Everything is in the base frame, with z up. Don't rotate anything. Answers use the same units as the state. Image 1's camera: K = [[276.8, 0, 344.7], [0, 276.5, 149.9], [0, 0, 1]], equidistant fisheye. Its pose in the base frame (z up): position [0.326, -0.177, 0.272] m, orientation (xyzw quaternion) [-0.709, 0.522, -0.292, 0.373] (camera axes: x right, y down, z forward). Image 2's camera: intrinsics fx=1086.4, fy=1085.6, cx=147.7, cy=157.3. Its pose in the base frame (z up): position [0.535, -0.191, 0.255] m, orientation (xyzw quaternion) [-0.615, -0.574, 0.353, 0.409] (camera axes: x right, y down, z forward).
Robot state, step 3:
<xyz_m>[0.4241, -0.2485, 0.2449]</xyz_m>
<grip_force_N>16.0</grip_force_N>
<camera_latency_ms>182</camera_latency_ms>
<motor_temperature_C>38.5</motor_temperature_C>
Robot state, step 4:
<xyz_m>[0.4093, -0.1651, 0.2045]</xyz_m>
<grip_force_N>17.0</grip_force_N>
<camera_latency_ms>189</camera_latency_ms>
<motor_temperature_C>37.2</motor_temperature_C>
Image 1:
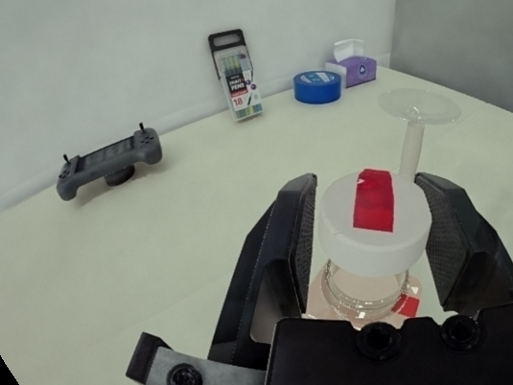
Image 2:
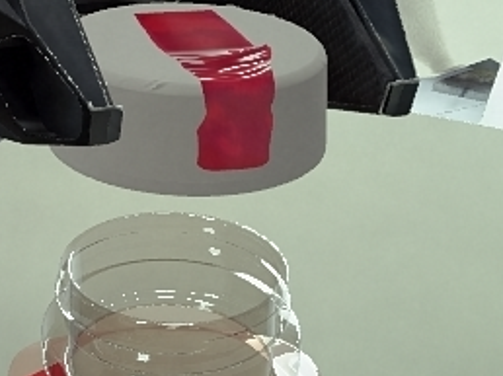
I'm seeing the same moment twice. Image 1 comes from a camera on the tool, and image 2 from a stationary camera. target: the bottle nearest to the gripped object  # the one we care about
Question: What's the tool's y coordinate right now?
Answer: -0.1651 m

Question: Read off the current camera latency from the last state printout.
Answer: 189 ms

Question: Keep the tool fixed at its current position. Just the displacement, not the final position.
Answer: [0.0000, 0.0000, 0.0000]
